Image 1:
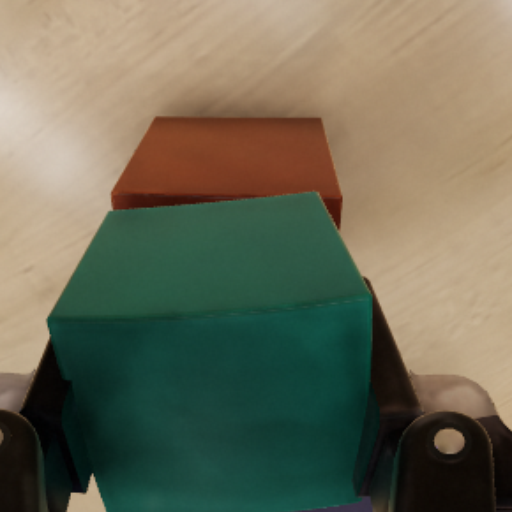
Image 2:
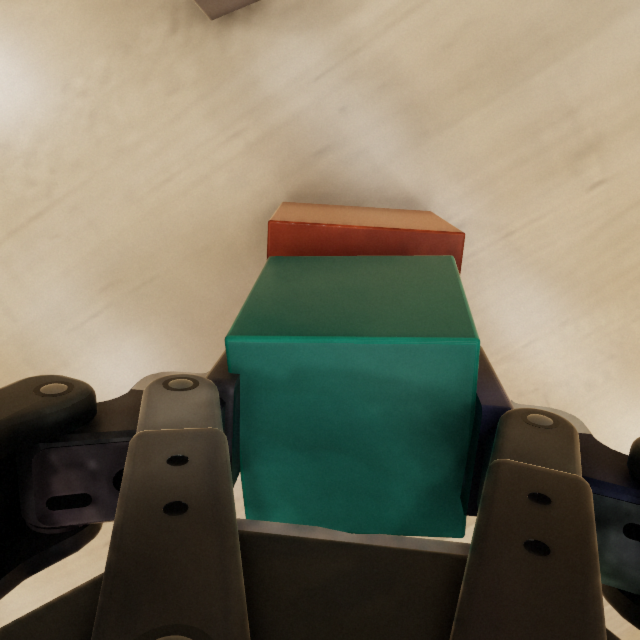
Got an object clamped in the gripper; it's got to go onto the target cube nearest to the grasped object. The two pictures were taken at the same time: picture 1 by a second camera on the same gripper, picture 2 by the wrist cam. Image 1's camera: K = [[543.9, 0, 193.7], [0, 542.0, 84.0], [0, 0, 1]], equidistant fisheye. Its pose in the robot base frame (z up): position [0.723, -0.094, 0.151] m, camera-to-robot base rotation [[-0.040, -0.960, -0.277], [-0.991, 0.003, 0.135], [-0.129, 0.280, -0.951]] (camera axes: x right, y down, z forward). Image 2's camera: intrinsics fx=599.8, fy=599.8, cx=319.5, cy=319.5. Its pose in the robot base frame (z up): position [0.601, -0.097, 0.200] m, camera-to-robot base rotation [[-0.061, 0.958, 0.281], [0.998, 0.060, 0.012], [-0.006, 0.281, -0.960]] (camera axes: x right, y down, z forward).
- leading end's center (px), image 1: (222, 294)
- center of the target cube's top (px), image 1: (226, 289)
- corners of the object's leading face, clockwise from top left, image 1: (107, 209), (318, 188), (325, 362), (139, 377)
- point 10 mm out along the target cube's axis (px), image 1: (222, 317)
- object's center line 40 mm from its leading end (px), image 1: (219, 414)
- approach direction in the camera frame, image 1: [0.13, -0.28, 0.95]
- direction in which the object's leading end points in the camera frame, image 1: [0.06, -0.13, 0.99]
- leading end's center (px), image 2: (360, 338)
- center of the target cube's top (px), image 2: (359, 322)
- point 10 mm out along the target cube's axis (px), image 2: (361, 334)
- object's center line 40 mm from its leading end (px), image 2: (354, 430)
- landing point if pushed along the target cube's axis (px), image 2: (359, 332)
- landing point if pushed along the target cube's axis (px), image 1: (224, 280)
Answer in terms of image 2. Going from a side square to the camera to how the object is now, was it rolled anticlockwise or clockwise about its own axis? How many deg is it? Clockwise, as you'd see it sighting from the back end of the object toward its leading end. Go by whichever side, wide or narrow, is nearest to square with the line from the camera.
anticlockwise, 4°
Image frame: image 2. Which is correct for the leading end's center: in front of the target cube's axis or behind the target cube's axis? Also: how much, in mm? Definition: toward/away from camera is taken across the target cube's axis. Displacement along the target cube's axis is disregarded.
behind, 3 mm
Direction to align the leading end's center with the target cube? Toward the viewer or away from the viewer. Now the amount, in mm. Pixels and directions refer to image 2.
toward, 3 mm
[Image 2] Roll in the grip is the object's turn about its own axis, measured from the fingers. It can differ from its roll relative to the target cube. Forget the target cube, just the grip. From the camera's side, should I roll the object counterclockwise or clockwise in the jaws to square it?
clockwise
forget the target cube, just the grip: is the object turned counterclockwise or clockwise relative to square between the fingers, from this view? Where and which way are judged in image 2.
counterclockwise
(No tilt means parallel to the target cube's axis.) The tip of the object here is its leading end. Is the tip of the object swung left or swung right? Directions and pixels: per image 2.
It's swung right.
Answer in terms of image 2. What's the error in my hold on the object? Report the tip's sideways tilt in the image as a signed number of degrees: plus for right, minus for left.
7°
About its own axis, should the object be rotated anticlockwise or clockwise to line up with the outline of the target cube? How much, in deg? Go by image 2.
clockwise, 5°
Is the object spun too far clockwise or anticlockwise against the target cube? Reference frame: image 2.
anticlockwise
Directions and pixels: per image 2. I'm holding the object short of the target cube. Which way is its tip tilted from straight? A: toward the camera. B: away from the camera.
A
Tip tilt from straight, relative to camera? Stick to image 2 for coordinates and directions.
7° toward the camera.
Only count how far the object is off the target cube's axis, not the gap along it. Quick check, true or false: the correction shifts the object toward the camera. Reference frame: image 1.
False
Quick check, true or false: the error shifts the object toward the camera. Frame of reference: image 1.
True
